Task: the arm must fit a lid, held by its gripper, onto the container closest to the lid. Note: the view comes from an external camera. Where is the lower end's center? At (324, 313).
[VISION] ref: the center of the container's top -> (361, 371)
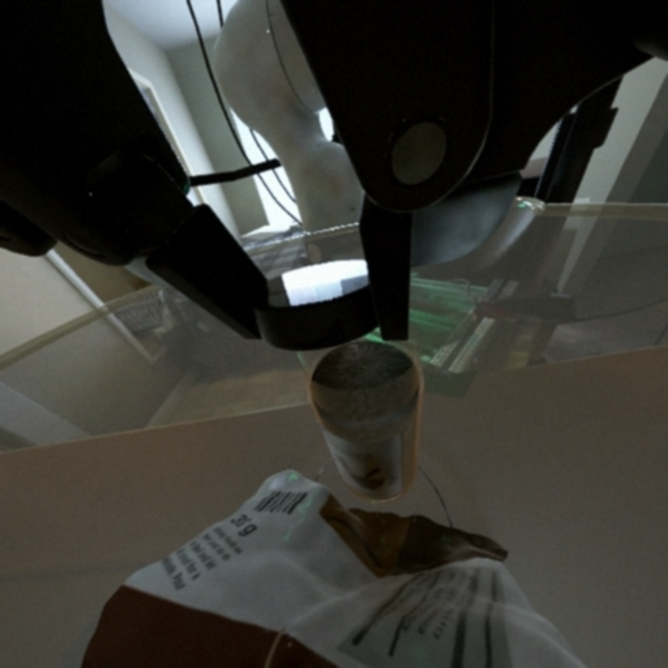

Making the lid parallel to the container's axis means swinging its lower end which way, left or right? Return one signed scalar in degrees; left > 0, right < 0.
-1
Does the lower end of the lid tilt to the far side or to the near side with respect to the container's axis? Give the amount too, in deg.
near side, 5°
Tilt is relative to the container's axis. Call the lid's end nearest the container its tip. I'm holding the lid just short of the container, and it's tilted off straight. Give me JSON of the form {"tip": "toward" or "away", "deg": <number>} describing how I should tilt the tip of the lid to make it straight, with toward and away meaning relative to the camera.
{"tip": "away", "deg": 5}
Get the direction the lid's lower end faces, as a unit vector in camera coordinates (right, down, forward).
[0.18, 0.85, 0.50]
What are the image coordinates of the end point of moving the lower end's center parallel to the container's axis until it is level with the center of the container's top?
(336, 358)
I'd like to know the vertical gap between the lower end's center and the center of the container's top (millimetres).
21.7 mm
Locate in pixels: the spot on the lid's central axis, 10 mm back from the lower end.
(318, 286)
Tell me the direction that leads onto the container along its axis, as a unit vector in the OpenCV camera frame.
[0.20, 0.80, 0.57]
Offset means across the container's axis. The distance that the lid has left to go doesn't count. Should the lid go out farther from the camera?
No
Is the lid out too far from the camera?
Yes
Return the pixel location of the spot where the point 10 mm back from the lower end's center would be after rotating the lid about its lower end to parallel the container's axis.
(317, 287)
